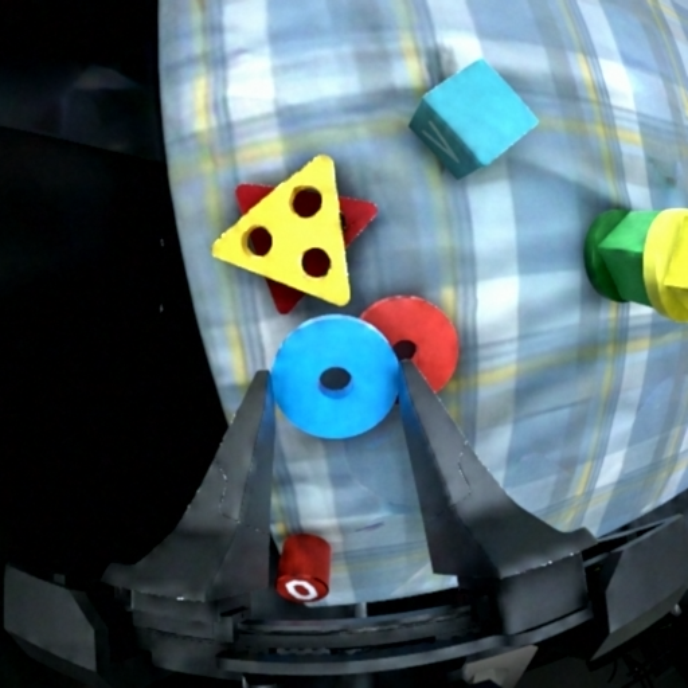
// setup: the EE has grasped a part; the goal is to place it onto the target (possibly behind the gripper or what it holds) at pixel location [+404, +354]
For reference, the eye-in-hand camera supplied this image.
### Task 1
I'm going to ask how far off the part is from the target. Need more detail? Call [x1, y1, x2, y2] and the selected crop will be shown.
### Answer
[110, 150, 530, 570]
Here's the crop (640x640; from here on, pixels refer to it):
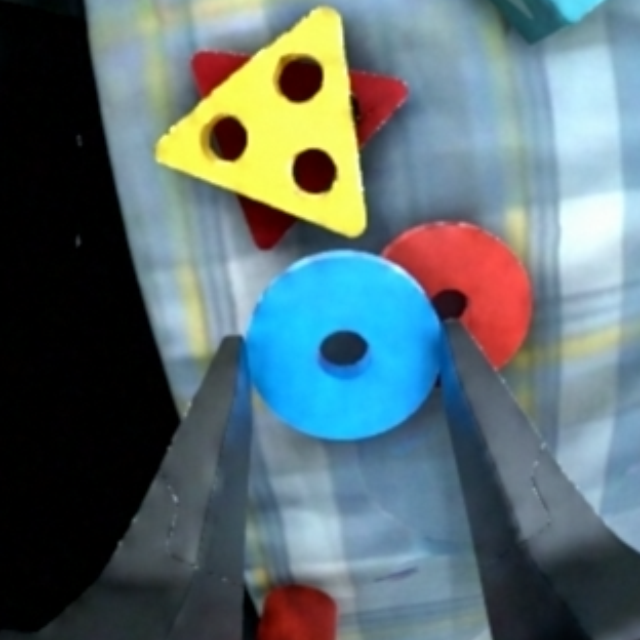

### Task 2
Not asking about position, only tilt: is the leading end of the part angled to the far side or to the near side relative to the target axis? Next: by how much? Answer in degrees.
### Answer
Near side, 1 deg
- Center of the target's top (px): [449, 311]
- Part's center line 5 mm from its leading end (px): [343, 350]
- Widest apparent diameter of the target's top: 170 px
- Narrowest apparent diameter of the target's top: 159 px
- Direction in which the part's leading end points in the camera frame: [-0.05, -0.28, 0.96]
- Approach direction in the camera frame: [0.01, -0.28, 0.96]
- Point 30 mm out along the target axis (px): [471, 356]
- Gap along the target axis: 12.2 mm
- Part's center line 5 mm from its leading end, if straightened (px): [342, 350]
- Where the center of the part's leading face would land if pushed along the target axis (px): [345, 325]
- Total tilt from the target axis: 4 deg
